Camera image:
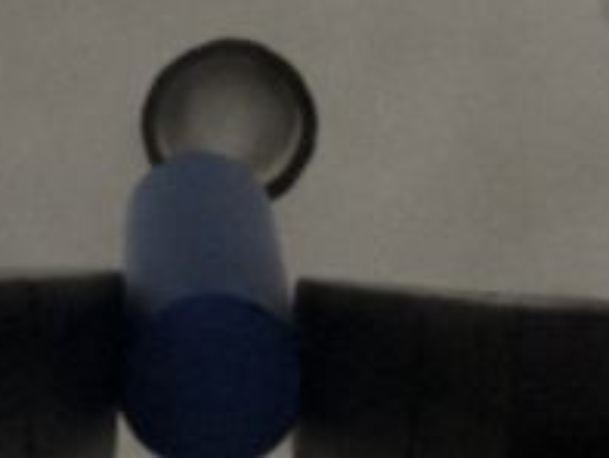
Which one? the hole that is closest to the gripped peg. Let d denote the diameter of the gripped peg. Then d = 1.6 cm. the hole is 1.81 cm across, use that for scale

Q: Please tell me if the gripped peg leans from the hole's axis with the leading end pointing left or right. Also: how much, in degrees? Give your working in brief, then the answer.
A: Leading end at (199, 223)
30 mm back along its center line: (206, 313)
If it were straight, that would be at (202, 314)
The difference has a component of 3.4 px right
At about 10.78 px/mm, that's 3.4 / 10.78 = 0.3 mm
Its back end leans asin(0.3 / 30) = 1° that way, so its leading end points left
Answer: Left, 1 degree
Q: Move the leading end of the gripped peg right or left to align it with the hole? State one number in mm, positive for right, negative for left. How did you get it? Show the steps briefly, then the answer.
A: Leading end at (199, 223), hole at (228, 126)
Gap along the axis ≈ 35.5 mm
Pushed straight in, it lands at (196, 143)
Its miss has a component of 32.4 px left
Scale that way ≈ 8.0 px/mm
Offset = 32.4 / 8.0 = 4.0 mm
Answer: 4.0
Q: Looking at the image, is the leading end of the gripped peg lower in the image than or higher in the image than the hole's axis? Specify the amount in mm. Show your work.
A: Leading end at (199, 223), hole at (228, 126)
Gap along the axis ≈ 35.5 mm
Pushed straight in, it lands at (196, 143)
Its miss has a component of 17.0 px down in the image
Scale that way ≈ 7.79 px/mm
Offset = 17.0 / 7.79 = 2.2 mm
Answer: Lower, 2.2 mm
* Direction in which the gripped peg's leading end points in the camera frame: [-0.02, -0.27, 0.96]
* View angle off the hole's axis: 14 degrees
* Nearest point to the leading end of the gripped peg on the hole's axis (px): (237, 203)
